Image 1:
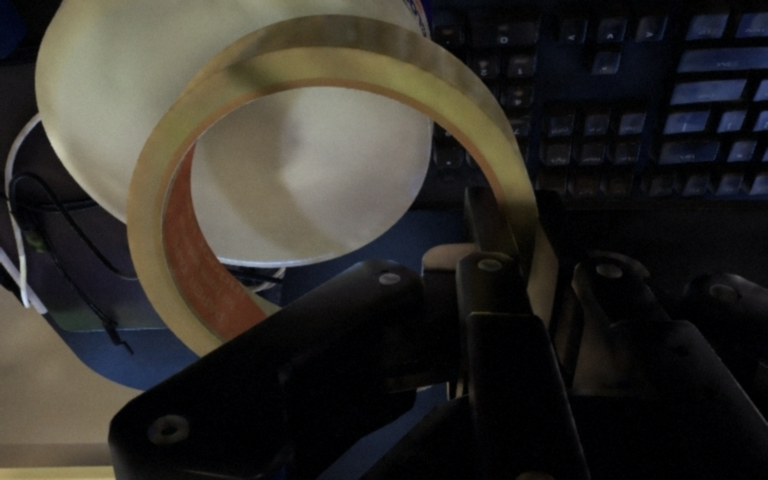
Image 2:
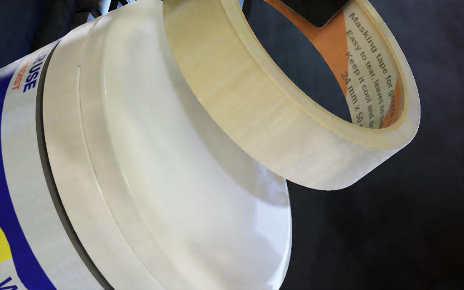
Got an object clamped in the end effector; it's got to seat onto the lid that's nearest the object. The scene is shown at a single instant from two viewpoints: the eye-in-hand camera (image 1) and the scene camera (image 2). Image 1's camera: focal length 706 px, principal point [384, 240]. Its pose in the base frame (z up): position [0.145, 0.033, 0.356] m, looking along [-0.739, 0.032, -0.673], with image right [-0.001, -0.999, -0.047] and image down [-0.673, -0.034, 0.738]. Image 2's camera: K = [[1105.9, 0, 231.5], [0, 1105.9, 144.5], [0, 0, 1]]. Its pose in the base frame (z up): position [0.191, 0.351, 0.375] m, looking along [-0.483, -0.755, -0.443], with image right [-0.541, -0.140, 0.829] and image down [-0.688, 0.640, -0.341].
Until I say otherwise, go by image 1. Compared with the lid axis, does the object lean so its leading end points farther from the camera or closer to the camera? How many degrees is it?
farther, 16°
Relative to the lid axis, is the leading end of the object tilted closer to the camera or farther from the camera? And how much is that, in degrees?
farther, 16°
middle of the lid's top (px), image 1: [234, 152]
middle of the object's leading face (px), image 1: [341, 199]
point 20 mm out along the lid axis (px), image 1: [219, 205]
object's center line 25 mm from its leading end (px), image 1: [333, 251]
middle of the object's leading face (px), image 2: [270, 73]
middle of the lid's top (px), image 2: [218, 142]
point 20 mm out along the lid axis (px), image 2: [270, 120]
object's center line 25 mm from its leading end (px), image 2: [320, 30]
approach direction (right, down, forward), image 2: [-0.83, 0.34, 0.44]
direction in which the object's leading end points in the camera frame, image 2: [-0.64, 0.54, 0.55]
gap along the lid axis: 15 mm
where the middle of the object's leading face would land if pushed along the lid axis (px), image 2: [234, 89]
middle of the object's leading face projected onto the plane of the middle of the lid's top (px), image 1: [346, 161]
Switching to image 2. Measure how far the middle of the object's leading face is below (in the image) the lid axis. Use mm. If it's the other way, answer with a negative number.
-14
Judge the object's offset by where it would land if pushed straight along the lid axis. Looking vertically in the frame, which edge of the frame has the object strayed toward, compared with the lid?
The top edge
